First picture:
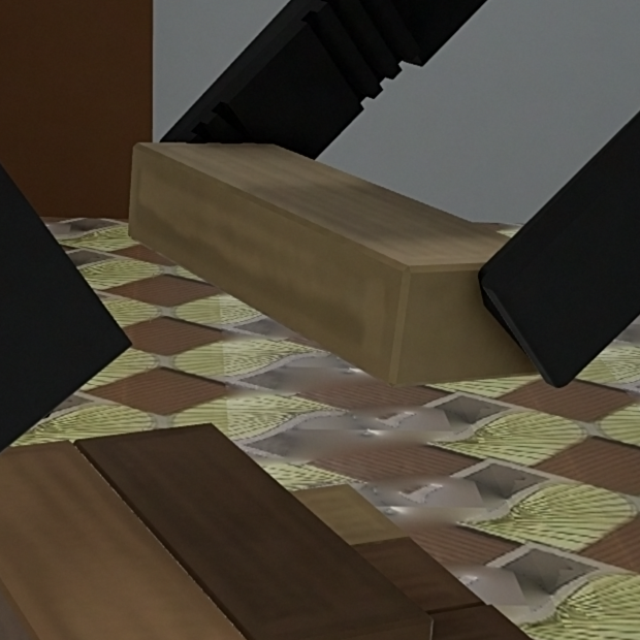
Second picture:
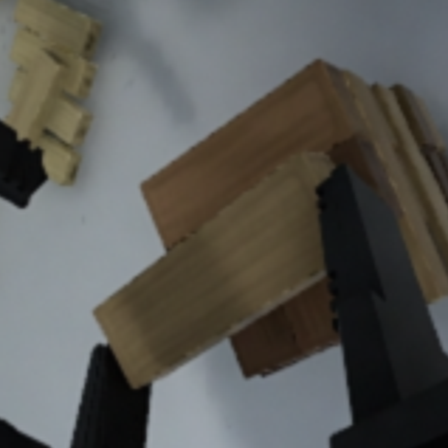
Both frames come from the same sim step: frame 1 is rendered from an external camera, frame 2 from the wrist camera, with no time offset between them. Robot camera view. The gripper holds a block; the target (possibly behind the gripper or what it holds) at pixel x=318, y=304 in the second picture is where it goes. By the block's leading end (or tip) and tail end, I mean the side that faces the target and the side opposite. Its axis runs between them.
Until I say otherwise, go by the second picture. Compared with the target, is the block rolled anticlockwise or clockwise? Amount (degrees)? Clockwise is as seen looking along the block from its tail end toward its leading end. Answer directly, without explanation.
6° anticlockwise

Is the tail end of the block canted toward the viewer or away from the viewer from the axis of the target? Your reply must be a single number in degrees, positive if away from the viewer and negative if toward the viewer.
-1

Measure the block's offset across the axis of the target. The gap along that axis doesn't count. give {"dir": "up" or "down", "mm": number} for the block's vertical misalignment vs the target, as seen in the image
{"dir": "up", "mm": 10.4}

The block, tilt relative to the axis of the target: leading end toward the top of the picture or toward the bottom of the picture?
up

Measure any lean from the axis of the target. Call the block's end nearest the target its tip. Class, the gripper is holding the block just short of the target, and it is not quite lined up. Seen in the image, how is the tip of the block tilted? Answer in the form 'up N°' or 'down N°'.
up 4°

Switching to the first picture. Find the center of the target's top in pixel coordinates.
[377, 579]

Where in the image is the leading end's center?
[317, 299]

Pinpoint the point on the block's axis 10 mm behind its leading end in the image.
[325, 219]

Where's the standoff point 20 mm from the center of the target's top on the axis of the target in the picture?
[386, 444]

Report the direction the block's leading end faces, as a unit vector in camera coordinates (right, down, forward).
[-0.10, 0.91, 0.40]

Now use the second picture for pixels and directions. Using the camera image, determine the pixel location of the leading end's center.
[237, 276]

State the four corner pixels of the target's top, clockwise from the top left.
[271, 283], [336, 250], [369, 327], [301, 355]

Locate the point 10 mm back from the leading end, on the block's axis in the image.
[214, 281]

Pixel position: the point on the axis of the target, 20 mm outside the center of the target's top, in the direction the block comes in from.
[285, 311]

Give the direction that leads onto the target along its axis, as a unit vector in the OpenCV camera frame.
[0.52, -0.11, 0.85]

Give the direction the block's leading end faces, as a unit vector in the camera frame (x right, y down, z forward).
[0.50, -0.17, 0.85]

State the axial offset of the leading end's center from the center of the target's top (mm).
39.8

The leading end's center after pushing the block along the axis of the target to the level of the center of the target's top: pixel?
[311, 268]

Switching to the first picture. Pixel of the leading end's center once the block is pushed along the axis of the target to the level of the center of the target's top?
[303, 584]

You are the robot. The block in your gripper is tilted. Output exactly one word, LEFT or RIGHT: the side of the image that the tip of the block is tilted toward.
LEFT

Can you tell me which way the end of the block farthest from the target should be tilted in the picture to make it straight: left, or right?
Left
